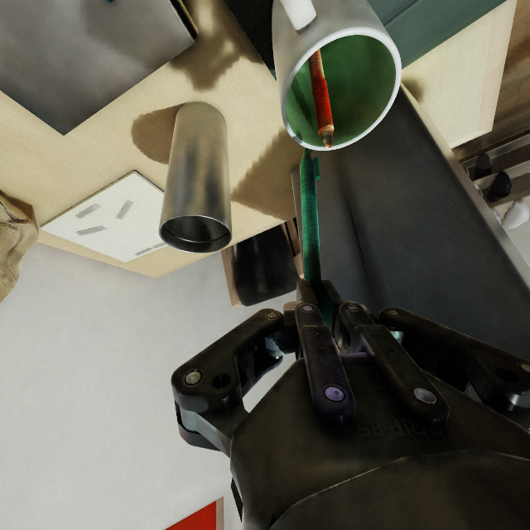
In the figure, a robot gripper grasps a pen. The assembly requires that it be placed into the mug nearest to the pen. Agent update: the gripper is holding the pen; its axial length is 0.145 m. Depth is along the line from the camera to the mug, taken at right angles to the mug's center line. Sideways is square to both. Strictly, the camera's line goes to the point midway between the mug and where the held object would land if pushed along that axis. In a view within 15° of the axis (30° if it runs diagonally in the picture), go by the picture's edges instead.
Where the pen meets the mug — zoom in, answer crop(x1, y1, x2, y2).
crop(200, 0, 480, 280)
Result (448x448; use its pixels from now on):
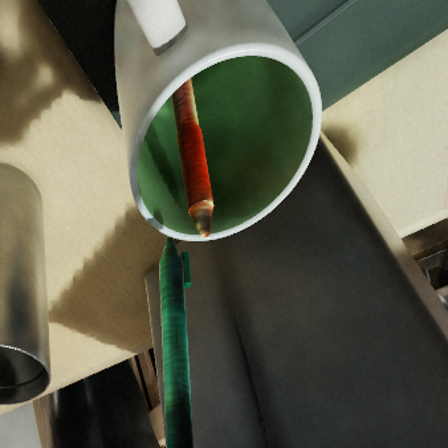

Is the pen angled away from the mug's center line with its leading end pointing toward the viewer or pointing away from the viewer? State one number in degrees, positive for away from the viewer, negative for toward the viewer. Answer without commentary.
-8

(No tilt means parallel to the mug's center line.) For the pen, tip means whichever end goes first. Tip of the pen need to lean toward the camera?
No

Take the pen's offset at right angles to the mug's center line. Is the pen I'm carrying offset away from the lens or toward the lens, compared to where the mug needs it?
It's offset away from the lens.

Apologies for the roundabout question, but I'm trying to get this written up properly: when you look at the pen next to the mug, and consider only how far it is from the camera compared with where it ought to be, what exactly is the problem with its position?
It's too far from the camera

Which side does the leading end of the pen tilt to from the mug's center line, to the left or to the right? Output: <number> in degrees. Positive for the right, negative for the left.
8
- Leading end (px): x=169, y=238
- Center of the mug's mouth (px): x=221, y=164
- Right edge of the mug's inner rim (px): x=315, y=121
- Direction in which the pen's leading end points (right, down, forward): [0.00, -0.97, 0.25]
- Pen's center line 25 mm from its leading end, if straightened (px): x=177, y=275
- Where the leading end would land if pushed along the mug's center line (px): x=165, y=219
